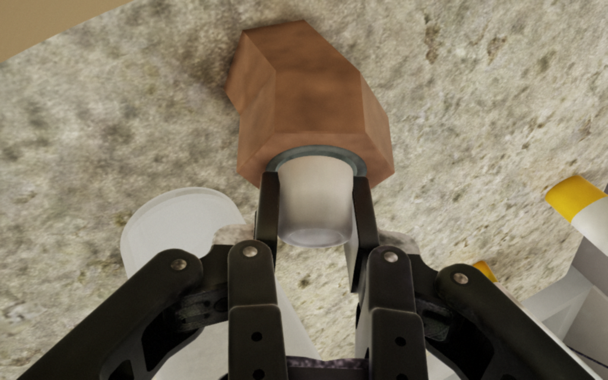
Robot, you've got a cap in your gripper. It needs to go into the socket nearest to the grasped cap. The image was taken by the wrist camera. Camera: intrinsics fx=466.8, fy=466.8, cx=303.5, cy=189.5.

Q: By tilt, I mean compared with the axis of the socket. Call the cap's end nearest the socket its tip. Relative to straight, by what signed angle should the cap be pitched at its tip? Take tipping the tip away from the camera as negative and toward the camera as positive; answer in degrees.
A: -5°
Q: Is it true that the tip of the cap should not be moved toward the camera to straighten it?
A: Yes
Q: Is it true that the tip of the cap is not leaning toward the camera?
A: No
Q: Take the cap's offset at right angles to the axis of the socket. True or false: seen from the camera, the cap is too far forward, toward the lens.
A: True
